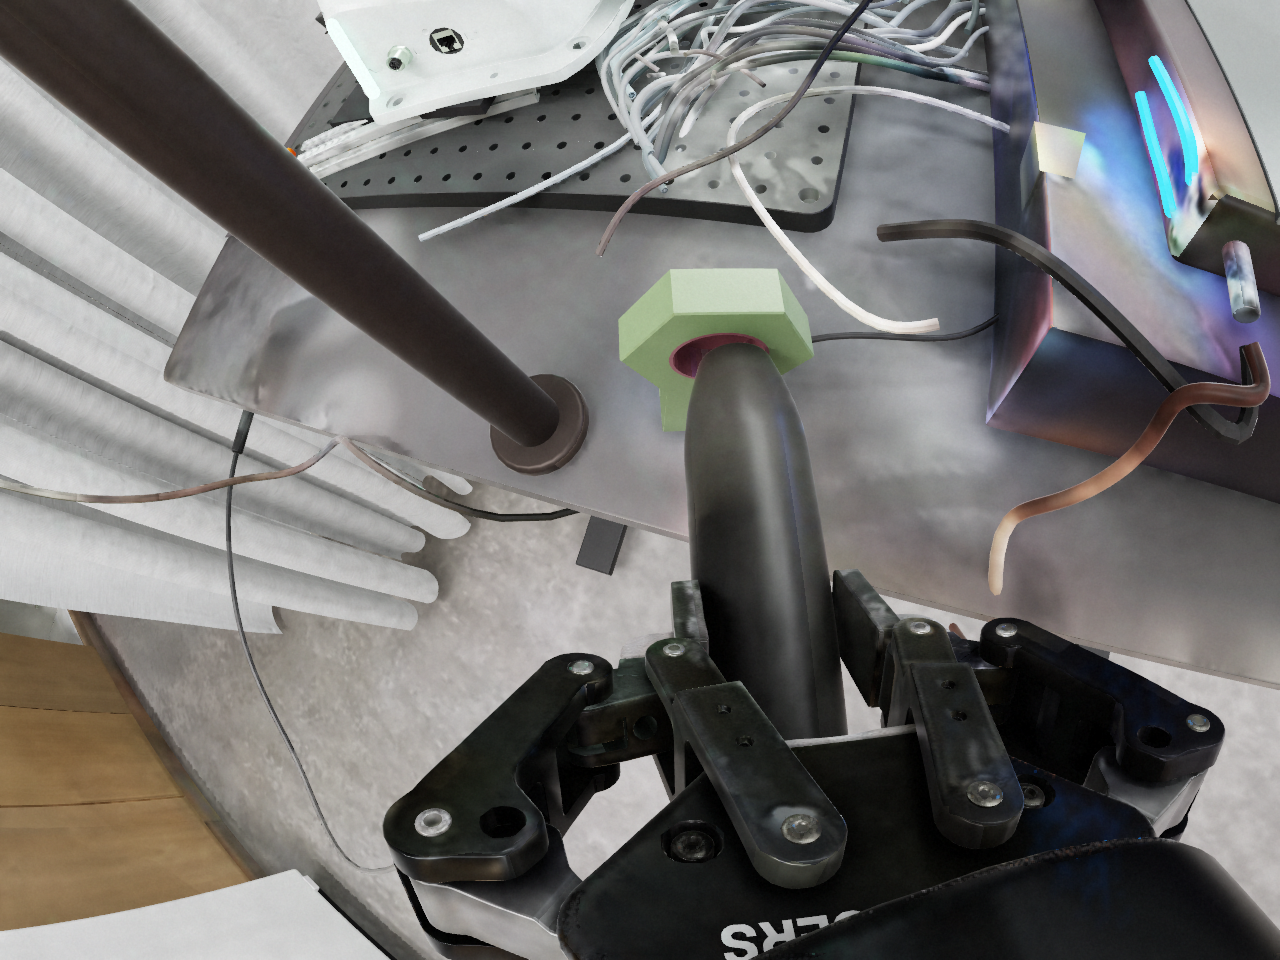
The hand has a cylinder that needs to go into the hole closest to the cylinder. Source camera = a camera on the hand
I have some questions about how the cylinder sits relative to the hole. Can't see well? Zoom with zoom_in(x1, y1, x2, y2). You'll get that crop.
zoom_in(550, 250, 980, 680)
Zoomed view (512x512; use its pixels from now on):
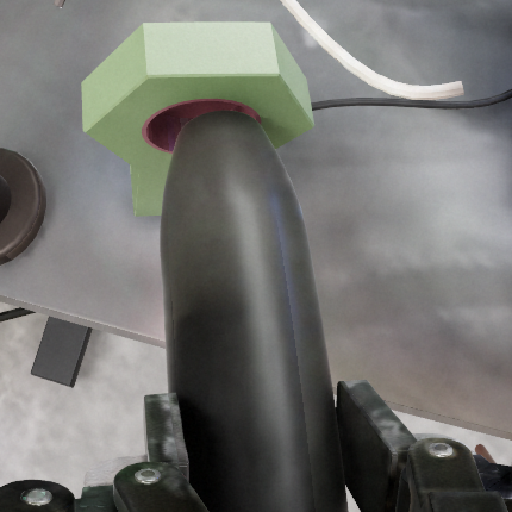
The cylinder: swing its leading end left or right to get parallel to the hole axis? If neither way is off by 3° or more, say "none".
none
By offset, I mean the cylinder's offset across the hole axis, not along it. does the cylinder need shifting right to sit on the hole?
no
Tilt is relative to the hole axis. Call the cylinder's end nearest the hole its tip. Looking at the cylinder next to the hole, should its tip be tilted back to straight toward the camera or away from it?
Its tip should be tilted back toward the camera.
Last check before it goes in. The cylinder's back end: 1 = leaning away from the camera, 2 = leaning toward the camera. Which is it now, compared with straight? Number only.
2
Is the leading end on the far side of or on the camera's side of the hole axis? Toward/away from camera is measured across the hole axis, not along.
Camera's side
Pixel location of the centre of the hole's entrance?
(201, 128)
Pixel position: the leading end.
(219, 135)
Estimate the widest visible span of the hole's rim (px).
111 px
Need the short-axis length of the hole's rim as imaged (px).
51 px
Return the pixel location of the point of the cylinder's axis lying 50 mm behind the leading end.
(239, 292)
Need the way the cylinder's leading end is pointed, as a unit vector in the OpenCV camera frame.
[-0.02, -0.88, 0.47]
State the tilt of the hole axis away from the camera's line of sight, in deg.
63°
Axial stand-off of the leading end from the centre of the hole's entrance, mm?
4.0 mm
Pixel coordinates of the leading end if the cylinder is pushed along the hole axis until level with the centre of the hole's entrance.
(218, 123)
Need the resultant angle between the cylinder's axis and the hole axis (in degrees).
11°
